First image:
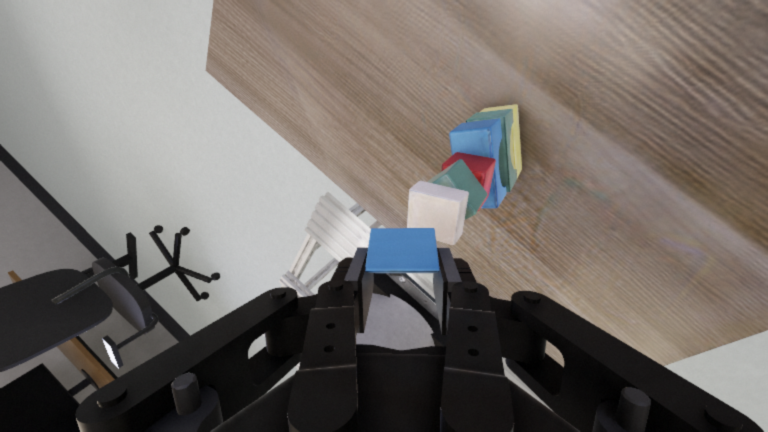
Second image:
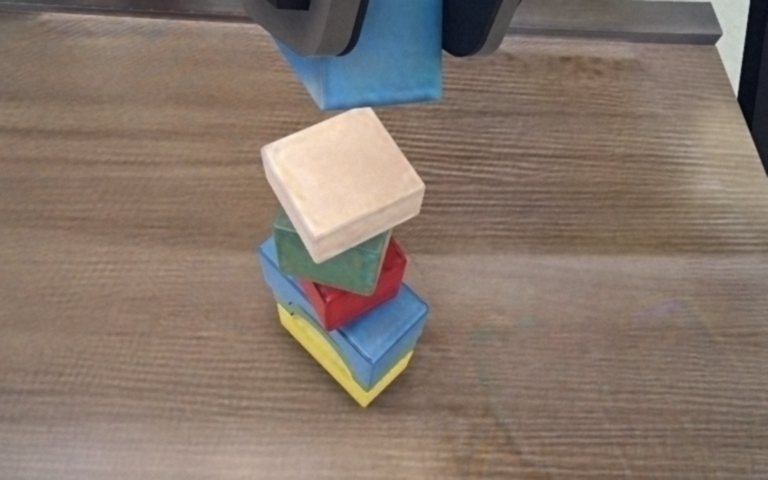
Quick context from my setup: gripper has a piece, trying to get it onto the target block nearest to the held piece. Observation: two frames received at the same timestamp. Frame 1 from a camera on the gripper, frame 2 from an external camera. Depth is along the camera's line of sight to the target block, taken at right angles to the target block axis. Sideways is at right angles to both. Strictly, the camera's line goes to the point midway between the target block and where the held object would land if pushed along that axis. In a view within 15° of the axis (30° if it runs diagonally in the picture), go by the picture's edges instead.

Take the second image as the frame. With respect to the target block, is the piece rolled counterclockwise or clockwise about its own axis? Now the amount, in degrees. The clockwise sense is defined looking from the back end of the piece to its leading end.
Counterclockwise, 2°
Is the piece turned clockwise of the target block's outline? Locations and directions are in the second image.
No.
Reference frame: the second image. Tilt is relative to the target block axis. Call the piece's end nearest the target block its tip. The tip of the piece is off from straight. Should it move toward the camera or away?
away
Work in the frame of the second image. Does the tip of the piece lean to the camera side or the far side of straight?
It leans to the camera side, by 10°.
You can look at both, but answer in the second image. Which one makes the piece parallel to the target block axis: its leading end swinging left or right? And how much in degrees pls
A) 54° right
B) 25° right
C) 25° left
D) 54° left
B
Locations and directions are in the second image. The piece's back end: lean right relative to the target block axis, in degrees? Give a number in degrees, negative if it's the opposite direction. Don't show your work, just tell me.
+25
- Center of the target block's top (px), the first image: (431, 218)
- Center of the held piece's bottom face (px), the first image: (403, 250)
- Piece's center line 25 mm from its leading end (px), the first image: (402, 287)
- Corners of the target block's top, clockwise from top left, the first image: (408, 188), (460, 201), (454, 246), (405, 232)
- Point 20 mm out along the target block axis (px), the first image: (416, 234)
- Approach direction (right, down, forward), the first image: [0.49, -0.43, 0.76]
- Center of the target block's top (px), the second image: (343, 165)
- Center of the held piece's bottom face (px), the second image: (345, 49)
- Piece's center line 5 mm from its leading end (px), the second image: (357, 28)
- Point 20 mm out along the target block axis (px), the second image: (344, 109)
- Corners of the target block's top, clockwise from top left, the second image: (257, 145), (368, 100), (428, 184), (314, 239)
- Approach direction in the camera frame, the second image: [-0.08, 0.46, 0.89]
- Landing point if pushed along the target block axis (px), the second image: (342, 164)
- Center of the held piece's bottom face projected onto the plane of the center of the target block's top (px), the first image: (431, 217)
